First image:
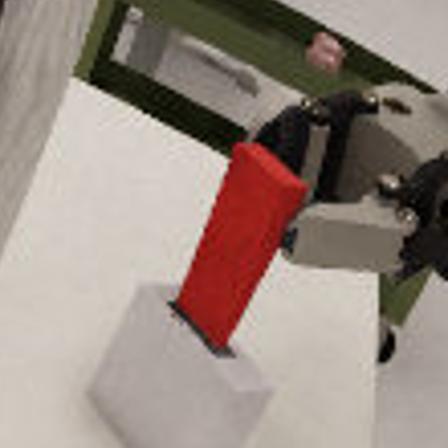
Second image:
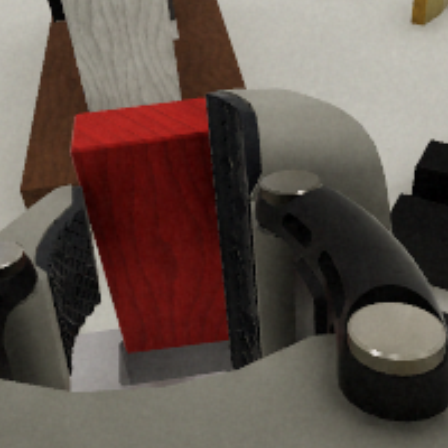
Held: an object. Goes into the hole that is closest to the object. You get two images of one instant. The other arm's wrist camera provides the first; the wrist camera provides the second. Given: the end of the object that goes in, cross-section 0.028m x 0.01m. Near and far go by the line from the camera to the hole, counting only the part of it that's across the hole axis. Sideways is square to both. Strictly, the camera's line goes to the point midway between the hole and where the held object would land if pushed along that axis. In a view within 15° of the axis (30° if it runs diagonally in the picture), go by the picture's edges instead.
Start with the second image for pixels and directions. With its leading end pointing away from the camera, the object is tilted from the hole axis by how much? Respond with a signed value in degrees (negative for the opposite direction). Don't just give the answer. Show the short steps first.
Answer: If it were straight, the object would be seen about 38° from end-on
It's seen about 39° from end-on
Its top leans 39 - 38 = 1° away from the camera, so its leading end points towards the camera
=> -1
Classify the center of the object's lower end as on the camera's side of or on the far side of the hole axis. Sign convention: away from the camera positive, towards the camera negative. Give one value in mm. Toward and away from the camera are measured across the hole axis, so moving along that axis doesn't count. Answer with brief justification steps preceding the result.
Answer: The second image: leading end at [179, 340], hole at [180, 354]
The first image: leading end at [199, 324], hole at [202, 329]
Let g be the gap along the axis, d the offset away from the second image's camera, and s the offset to the right in the second image
s ≈ 0.4 mm
In the second image it looks 3.4 mm out along the axis: 0.6 g + 0.8 d = 3.4
In the first image it looks 1.0 mm out along the axis: 0.91 g - 0.35 d + 0.21 s = 1.0
Solving: g = 2.0 mm, d = 2.7 mm
=> 2.7
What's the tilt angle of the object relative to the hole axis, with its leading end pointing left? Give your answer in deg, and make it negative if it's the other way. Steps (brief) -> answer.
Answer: Leading end at [179, 340]
50 mm back along its center line: [153, 192]
If it were straight, that would be at [150, 196]
The difference has a component of 3.3 px right
At about 4.63 px/mm, that's 3.3 / 4.63 = 0.7 mm
Its top leans asin(0.7 / 50) = 1° that way, so its leading end points left
=> 1
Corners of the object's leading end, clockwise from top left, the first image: [173, 301], [183, 301], [226, 348], [216, 348]
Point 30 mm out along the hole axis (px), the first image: [236, 262]
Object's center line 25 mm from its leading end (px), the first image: [226, 267]
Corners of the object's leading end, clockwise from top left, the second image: [126, 339], [230, 326], [233, 341], [126, 355]
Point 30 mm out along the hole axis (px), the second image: [164, 275]
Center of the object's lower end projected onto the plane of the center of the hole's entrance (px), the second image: [180, 345]
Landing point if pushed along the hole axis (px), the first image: [197, 328]
